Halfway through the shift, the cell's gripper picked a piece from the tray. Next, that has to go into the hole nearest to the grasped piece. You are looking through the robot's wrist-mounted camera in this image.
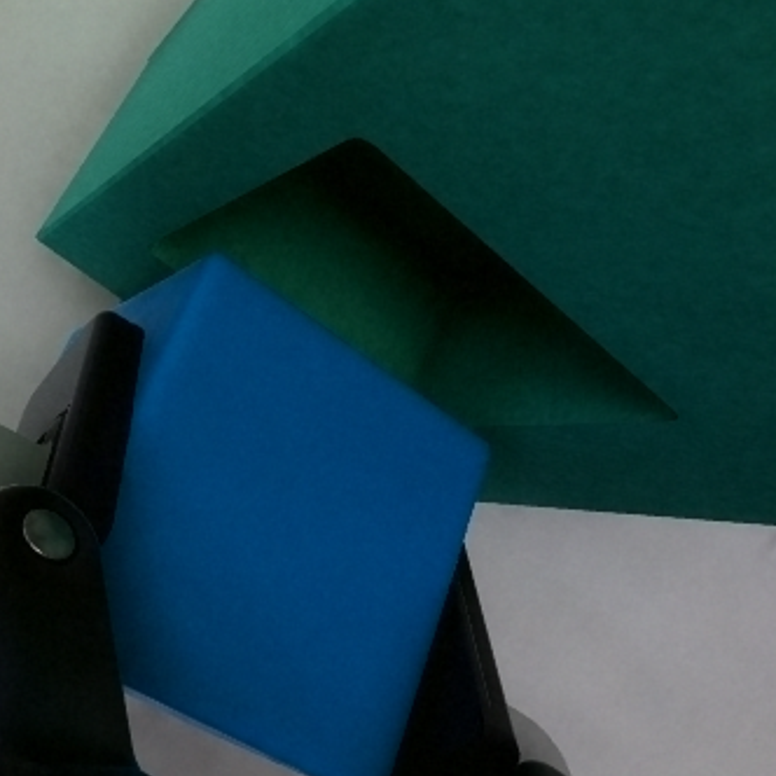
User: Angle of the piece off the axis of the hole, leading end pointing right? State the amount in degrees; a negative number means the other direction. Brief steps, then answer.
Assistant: Leading end at (264, 379)
30 mm back along its center line: (186, 558)
If it were straight, that would be at (174, 554)
The difference has a component of 13.5 px right
At about 7.03 px/mm, that's 13.5 / 7.03 = 1.9 mm
Its rear end leans asin(1.9 / 30) = 4° that way, so its leading end points left
So: -4

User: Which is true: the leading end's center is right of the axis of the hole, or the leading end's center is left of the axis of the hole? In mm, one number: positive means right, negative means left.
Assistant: -10.7

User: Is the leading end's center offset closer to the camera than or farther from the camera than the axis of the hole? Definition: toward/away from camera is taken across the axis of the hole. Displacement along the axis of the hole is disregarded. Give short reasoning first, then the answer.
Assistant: Leading end at (264, 379), hole at (378, 322)
Gap along the axis ≈ 5.2 mm
Pushed straight in, it lands at (278, 351)
Its miss has a component of 68.4 px farther from the camera
Scale that way ≈ 2.78 px/mm
Offset = 68.4 / 2.78 = 24.6 mm
So: Farther

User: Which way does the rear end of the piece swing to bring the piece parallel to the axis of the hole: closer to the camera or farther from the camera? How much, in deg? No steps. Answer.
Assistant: 3° farther

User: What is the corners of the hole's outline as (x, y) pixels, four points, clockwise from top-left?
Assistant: (143, 247), (360, 132), (685, 421), (389, 429)

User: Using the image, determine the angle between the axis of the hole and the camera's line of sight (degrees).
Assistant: 64

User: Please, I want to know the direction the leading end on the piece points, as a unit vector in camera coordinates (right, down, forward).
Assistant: [0.40, -0.84, 0.37]

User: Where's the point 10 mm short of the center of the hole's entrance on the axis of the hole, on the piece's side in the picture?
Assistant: (347, 388)
